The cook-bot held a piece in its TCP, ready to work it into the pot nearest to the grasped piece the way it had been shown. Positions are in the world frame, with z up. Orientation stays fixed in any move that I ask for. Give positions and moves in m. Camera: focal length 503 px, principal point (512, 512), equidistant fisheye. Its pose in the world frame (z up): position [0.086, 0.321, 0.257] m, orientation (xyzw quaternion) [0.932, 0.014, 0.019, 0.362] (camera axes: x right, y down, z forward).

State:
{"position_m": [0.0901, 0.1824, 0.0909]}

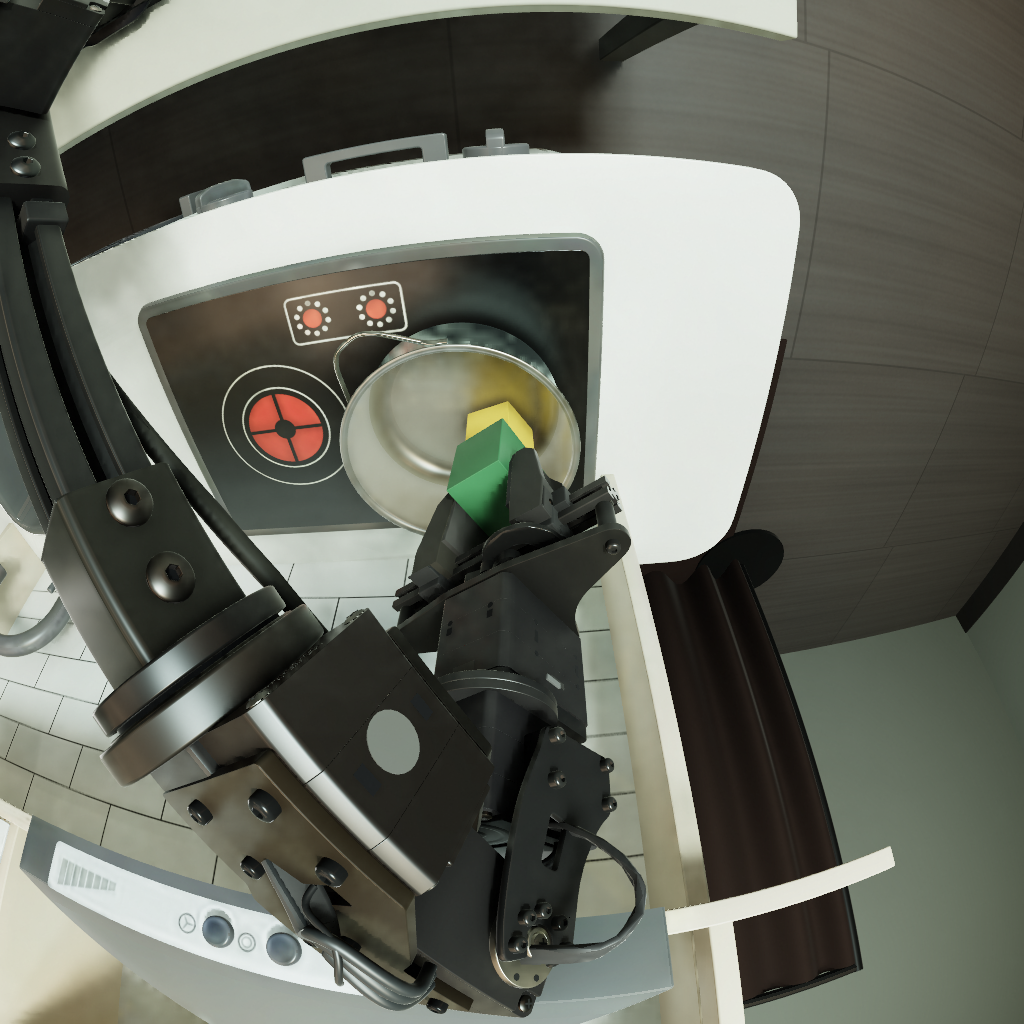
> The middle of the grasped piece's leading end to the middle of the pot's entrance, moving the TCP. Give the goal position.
[0.0681, 0.1760, 0.0790]
